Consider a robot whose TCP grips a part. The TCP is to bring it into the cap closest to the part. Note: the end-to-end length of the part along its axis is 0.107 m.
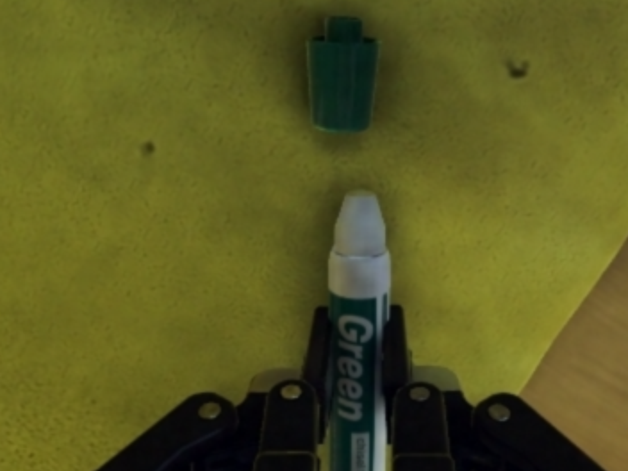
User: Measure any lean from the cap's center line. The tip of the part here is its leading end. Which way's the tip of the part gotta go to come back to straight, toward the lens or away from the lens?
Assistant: Toward
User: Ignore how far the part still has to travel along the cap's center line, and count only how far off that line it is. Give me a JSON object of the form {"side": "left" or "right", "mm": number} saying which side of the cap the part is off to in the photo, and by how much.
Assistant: {"side": "right", "mm": 6}
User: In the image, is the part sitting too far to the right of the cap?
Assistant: Yes
